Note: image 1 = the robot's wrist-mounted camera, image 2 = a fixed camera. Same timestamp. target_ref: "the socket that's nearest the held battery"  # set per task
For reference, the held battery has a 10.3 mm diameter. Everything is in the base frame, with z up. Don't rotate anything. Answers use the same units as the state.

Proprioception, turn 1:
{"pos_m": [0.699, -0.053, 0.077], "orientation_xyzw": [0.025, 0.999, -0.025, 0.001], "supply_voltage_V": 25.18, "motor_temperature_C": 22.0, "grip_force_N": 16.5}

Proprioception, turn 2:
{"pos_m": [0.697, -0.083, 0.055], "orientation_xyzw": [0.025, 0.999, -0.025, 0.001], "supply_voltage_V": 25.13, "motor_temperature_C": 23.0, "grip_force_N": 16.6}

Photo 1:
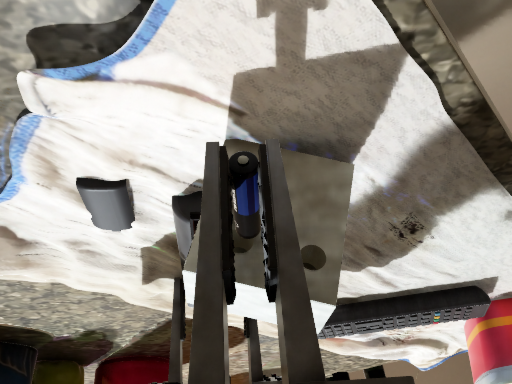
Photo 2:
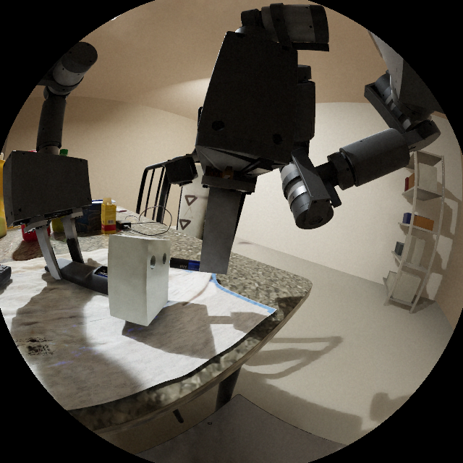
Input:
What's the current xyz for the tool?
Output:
[0.697, -0.083, 0.055]
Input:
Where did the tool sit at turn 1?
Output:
[0.699, -0.053, 0.077]
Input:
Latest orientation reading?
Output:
[0.025, 0.999, -0.025, 0.001]
